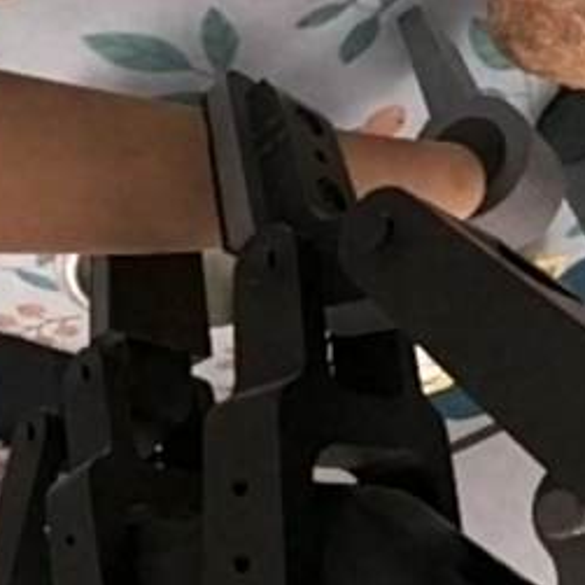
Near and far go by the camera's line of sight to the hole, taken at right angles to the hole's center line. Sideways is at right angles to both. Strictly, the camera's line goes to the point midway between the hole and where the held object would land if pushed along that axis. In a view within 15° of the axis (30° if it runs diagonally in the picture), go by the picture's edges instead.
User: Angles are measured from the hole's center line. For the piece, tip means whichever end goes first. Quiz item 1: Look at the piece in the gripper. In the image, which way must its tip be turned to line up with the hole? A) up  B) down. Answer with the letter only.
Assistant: B

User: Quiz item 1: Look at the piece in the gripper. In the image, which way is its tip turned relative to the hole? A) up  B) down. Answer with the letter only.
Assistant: A

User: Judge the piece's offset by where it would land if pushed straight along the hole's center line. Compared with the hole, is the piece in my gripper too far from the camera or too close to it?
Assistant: It's too close to the camera.

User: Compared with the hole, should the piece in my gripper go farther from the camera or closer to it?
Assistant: It should go farther from the camera.

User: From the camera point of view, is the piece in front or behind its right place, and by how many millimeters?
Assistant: In front, 9 mm

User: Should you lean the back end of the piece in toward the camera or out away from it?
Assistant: away

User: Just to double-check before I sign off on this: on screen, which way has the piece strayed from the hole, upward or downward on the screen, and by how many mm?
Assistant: Downward, 11 mm

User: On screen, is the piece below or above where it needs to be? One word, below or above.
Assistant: below
